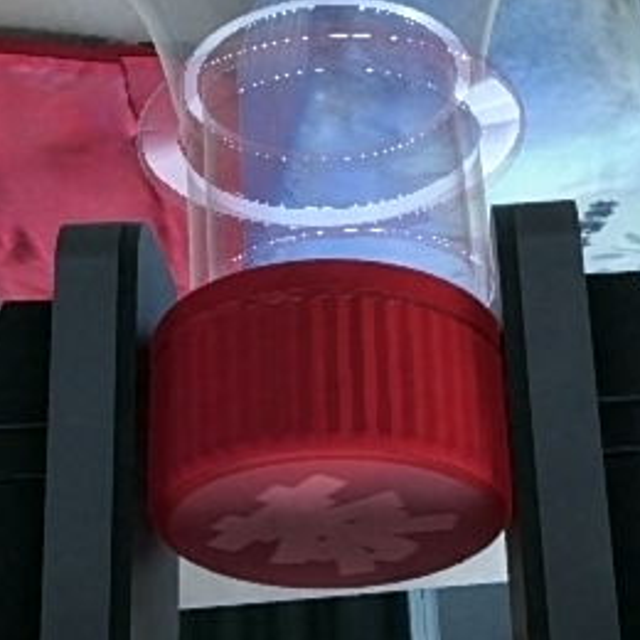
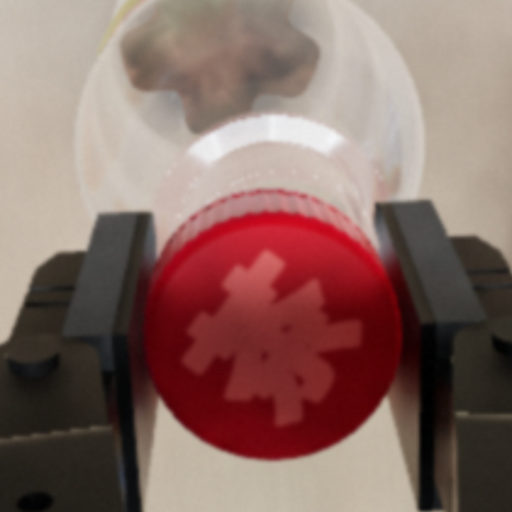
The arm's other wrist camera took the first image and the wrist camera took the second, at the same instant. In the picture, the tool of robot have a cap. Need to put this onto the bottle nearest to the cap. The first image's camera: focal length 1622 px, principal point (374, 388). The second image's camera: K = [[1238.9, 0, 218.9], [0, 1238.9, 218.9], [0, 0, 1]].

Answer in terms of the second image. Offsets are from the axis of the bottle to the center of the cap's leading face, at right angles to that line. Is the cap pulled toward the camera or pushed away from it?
pushed
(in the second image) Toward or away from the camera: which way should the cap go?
Toward the camera
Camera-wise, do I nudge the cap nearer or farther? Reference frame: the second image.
nearer
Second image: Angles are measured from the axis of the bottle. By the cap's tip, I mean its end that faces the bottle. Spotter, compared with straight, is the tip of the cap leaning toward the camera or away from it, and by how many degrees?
Away from the camera, 6°
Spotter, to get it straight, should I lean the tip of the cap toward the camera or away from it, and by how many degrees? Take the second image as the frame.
Toward the camera, 6°
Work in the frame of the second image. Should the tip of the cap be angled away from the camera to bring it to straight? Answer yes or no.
no
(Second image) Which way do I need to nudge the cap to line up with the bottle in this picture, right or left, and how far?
Right, 2 mm
